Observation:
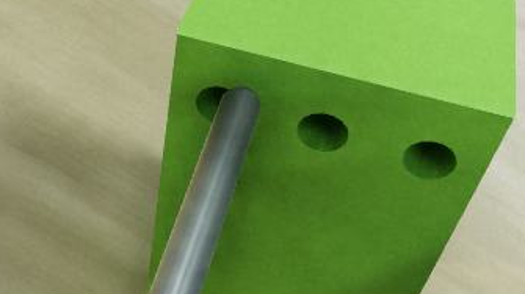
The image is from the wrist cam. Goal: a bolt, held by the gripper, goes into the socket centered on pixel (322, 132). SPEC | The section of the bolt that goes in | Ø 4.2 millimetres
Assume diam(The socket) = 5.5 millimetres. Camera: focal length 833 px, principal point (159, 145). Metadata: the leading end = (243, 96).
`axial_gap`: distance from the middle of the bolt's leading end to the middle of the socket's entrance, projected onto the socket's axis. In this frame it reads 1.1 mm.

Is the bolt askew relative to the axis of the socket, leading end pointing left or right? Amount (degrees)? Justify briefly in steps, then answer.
Leading end at (243, 96)
20 mm back along its center line: (192, 244)
If it were straight, that would be at (194, 236)
The difference has a component of 1.3 px left
At about 11.04 px/mm, that's 1.3 / 11.04 = 0.1 mm
Its tail end leans asin(0.1 / 20) = 0° that way
So: 0 degrees
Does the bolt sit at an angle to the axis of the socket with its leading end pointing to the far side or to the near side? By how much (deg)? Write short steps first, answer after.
If it were straight, the bolt would be seen about 42° from end-on
It's seen about 45° from end-on
Its tail end leans 45 - 42 = 3° to the far side, so its leading end points to the near side
So: near side, 3 degrees
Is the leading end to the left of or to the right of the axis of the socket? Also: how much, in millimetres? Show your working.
Leading end at (243, 96), socket at (322, 132)
Gap along the axis ≈ 1.1 mm
Pushed straight in, it lands at (245, 90)
Its miss has a component of 85.5 px left
Scale that way ≈ 9.35 px/mm
Offset = 85.5 / 9.35 = 9.1 mm
So: left, 9.1 mm
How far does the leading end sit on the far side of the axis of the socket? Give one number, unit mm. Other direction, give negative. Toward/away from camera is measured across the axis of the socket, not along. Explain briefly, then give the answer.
Leading end at (243, 96), socket at (322, 132)
Gap along the axis ≈ 1.1 mm
Pushed straight in, it lands at (245, 90)
Its miss has a component of 20.6 px to the near side
Scale that way ≈ 6.9 px/mm
Offset = 20.6 / 6.9 = 3.0 mm
So: -3.0
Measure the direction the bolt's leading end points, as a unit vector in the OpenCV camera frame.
[0.30, -0.71, 0.64]
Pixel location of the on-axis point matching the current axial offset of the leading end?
(320, 139)
